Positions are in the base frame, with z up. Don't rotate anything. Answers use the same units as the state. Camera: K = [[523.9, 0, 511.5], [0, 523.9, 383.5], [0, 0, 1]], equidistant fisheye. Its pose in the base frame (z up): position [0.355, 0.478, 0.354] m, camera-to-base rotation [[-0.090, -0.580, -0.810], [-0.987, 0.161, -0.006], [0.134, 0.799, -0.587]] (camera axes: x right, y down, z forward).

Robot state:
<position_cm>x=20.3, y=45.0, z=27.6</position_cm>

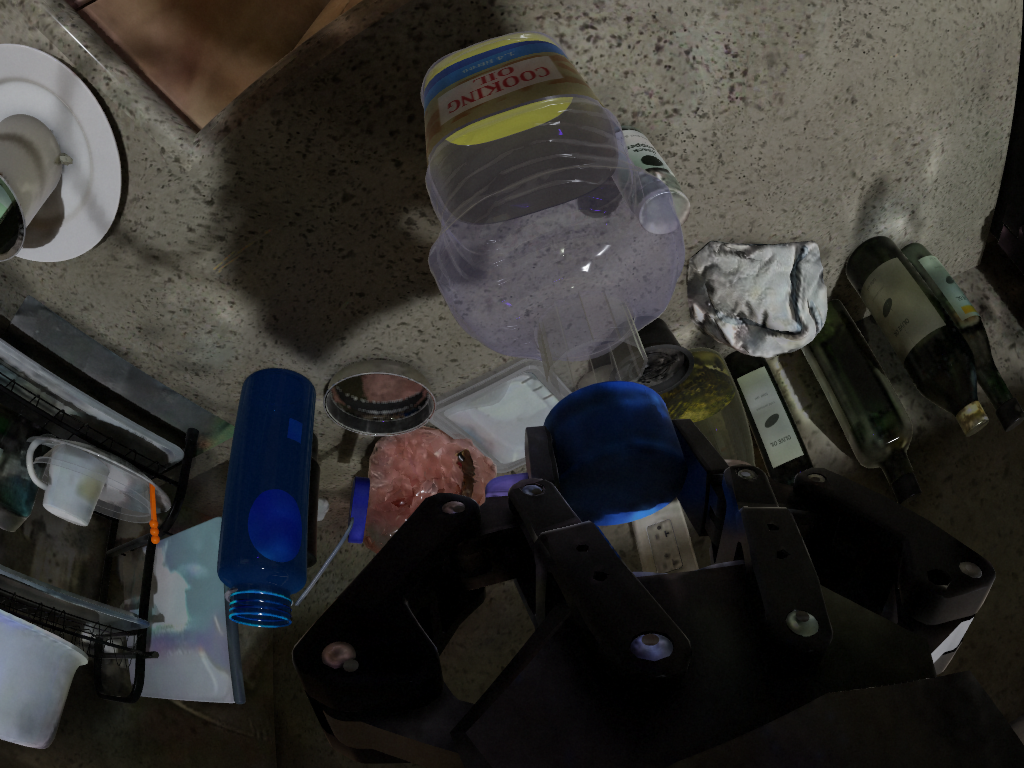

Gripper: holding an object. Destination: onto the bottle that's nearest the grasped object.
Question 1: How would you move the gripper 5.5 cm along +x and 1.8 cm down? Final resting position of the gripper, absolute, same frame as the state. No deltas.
x=25.8, y=45.0, z=25.8
